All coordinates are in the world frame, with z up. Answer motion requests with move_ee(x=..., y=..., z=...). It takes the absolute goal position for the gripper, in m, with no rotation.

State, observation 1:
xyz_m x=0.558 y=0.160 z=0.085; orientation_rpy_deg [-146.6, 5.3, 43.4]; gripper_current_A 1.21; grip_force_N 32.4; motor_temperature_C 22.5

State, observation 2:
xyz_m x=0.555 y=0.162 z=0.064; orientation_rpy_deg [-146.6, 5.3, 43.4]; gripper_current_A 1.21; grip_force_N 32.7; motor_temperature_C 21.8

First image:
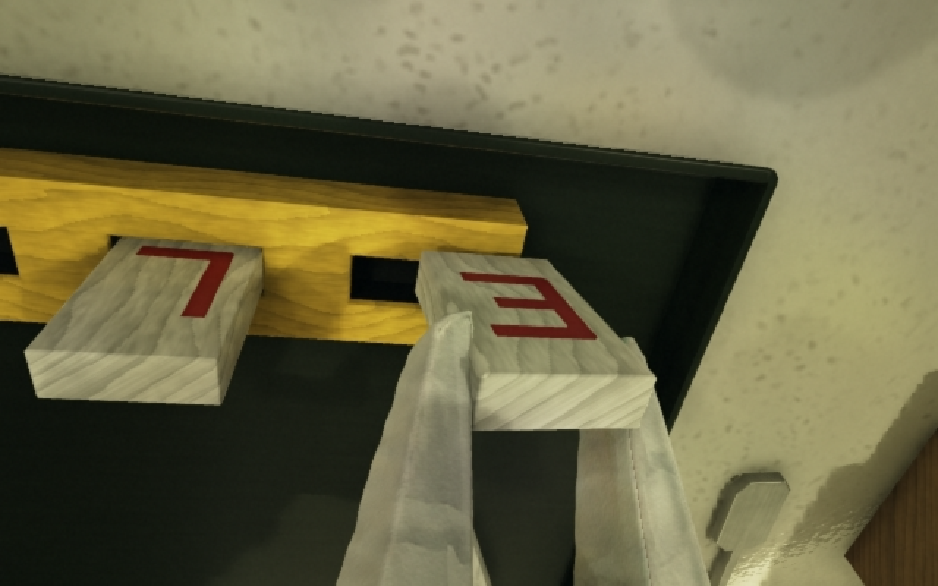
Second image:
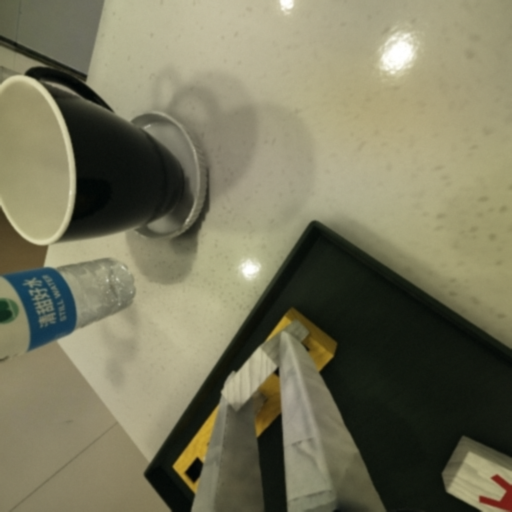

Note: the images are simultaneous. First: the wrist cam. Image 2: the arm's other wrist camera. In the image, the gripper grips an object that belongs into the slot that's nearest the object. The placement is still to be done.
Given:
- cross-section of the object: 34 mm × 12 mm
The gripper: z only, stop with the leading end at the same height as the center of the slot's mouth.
move_ee(x=0.555, y=0.162, z=0.058)
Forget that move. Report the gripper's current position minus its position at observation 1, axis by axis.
x=-0.003 y=0.002 z=-0.021
